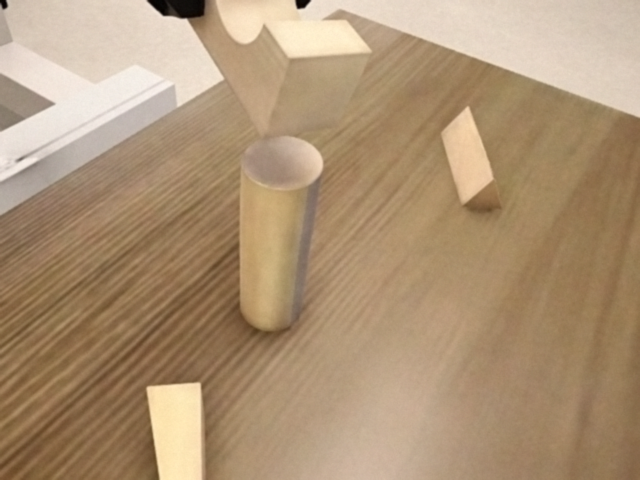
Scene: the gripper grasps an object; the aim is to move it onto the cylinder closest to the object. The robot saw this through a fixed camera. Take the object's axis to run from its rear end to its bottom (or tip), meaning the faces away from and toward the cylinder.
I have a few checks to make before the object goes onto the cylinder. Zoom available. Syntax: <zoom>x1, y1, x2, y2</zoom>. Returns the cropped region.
<zoom>130, 0, 430, 300</zoom>
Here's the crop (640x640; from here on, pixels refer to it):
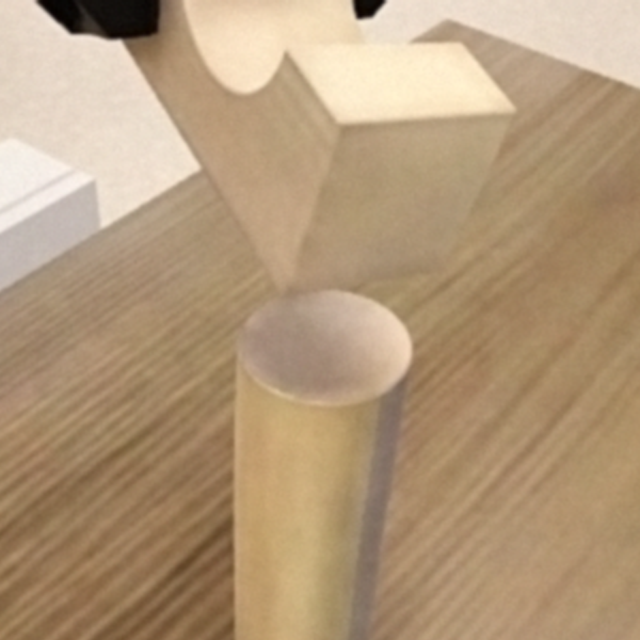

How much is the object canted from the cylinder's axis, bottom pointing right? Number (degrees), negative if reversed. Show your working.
Bottom at (274, 146)
20 mm back along its center line: (306, 32)
If it were straight, that would be at (277, 19)
The difference has a component of 29.8 px right
At about 6.98 px/mm, that's 29.8 / 6.98 = 4.3 mm
Its rear end leans asin(4.3 / 20) = 12° that way, so its bottom points left
=> -12

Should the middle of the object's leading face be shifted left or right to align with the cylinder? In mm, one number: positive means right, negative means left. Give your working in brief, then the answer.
Bottom at (274, 146), cylinder at (326, 341)
Gap along the axis ≈ 26.2 mm
Pushed straight on, it lands at (271, 283)
Its miss has a component of 56.9 px left
Scale that way ≈ 5.88 px/mm
Offset = 56.9 / 5.88 = 9.7 mm
=> +9.7

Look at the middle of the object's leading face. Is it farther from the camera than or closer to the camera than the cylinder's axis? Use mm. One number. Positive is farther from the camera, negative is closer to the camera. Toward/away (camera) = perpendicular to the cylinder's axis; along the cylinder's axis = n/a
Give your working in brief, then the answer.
Bottom at (274, 146), cylinder at (326, 341)
Gap along the axis ≈ 26.2 mm
Pushed straight on, it lands at (271, 283)
Its miss has a component of 53.8 px farther from the camera
Scale that way ≈ 3.6 px/mm
Offset = 53.8 / 3.6 = 14.9 mm
=> +14.9

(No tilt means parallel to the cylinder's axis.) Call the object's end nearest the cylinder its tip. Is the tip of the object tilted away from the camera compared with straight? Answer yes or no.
yes

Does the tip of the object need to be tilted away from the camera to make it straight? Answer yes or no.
no
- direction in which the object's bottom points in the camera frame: [-0.32, 0.57, 0.76]
